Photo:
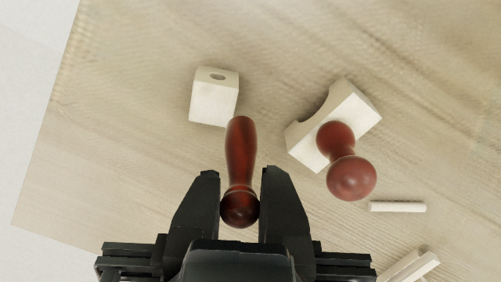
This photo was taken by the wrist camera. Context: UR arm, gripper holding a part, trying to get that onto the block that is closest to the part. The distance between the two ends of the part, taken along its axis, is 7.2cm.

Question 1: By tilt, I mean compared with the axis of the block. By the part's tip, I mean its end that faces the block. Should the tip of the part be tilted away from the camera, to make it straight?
Yes
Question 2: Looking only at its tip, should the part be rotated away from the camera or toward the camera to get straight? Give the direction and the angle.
Away from the camera, 5°
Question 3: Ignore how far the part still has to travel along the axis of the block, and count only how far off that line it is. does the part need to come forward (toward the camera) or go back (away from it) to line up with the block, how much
forward, 2.0 mm
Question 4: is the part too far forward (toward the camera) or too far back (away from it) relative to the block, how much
too far back, 2.0 mm
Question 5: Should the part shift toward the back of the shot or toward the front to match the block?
Toward the front
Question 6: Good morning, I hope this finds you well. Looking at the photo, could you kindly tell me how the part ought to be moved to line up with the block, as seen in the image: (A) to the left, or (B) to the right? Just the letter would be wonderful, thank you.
A
